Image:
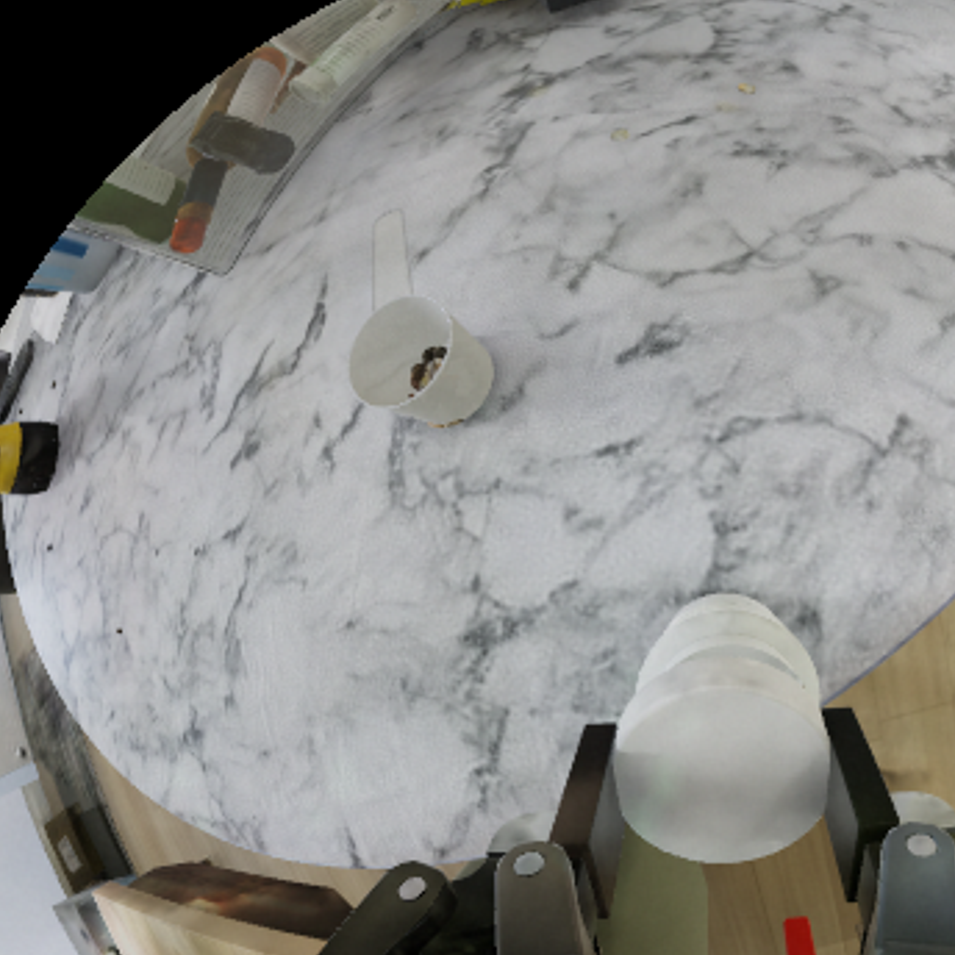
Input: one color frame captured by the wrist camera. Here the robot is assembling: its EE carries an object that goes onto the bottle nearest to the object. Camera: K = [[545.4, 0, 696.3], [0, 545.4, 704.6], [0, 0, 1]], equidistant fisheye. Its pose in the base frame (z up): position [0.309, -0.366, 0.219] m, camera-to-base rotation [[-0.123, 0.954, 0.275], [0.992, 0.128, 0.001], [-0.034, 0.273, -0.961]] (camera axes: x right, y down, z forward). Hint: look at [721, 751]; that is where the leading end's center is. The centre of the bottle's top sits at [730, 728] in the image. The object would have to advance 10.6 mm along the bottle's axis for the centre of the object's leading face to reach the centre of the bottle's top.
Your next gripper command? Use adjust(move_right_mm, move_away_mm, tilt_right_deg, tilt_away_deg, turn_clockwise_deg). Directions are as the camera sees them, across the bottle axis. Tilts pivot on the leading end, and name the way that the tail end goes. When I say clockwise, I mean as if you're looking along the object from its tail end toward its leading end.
adjust(2.3, -1.6, 0, -15, 0)
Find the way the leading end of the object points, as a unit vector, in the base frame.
[-0.26, -0.04, -0.96]
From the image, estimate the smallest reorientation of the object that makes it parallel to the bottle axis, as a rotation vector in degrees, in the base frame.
[2, -15, 0]
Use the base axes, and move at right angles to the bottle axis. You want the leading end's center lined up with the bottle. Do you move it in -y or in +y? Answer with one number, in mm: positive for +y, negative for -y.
2
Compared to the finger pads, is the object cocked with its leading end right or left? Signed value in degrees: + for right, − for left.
1
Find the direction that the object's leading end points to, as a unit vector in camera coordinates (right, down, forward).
[0.02, -0.52, 0.86]
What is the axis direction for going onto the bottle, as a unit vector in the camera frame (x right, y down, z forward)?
[0.03, -0.27, 0.96]
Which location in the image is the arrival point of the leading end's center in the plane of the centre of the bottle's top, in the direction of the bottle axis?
[721, 735]
